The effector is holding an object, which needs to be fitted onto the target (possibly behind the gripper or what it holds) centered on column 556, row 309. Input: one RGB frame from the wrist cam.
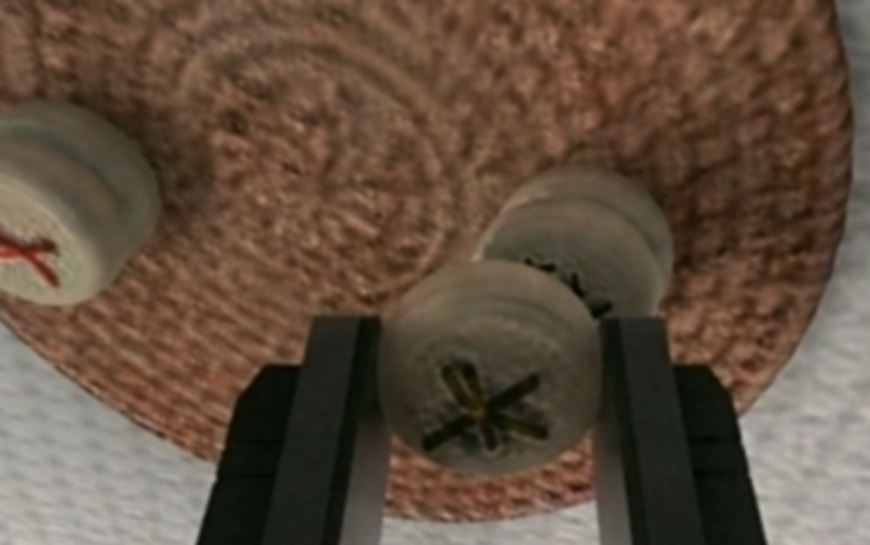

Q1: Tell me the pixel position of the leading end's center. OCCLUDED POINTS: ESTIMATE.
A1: [492, 351]
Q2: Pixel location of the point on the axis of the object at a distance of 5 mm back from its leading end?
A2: [491, 374]
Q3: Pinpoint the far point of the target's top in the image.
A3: [533, 373]
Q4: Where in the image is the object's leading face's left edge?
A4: [385, 326]
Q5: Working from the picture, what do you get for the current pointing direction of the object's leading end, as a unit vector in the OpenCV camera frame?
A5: [-0.07, -0.52, 0.85]
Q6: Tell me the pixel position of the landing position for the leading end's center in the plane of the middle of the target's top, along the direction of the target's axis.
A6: [518, 280]
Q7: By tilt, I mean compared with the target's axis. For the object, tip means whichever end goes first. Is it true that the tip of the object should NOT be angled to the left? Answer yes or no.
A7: yes
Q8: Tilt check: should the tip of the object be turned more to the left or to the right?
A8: right
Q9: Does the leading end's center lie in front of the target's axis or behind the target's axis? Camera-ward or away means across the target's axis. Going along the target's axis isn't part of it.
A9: in front
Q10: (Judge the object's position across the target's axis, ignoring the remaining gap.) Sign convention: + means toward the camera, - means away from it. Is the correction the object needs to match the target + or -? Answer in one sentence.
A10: The correction is -.
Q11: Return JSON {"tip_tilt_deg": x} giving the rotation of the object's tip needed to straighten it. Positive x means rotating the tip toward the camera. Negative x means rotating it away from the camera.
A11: {"tip_tilt_deg": 13}
